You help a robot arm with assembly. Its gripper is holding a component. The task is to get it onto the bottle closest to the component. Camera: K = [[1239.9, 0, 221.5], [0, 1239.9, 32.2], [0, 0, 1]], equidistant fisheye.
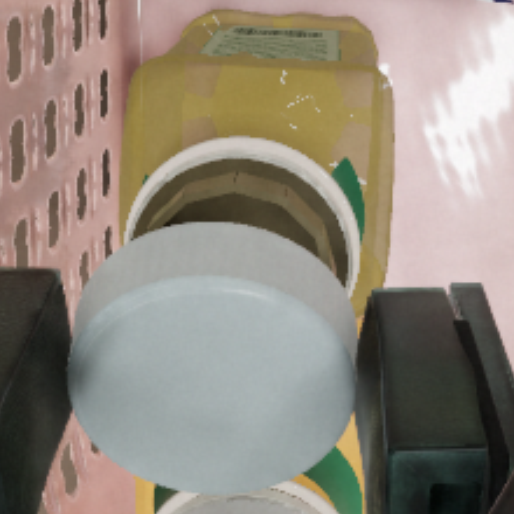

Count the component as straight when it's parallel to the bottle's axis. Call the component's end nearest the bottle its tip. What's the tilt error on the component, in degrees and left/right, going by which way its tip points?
7° left
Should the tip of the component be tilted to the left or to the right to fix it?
The tip should be tilted to the right.
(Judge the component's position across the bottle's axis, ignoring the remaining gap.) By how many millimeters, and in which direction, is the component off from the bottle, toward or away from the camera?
3 mm toward the camera
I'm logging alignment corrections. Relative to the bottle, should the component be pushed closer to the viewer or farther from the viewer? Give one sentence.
It should be pushed farther from the viewer.
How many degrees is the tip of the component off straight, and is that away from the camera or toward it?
17°, toward the camera
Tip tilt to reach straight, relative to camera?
17° away from the camera.
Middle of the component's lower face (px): (215, 337)
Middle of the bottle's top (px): (233, 281)
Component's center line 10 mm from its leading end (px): (211, 384)
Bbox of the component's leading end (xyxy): [75, 221, 356, 438]
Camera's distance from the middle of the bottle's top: 20.5 cm
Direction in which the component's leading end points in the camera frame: [0.05, -0.42, 0.91]
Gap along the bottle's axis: 34 mm
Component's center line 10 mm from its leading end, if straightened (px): (208, 364)
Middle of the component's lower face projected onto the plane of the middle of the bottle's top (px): (236, 262)
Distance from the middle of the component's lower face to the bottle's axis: 3 mm
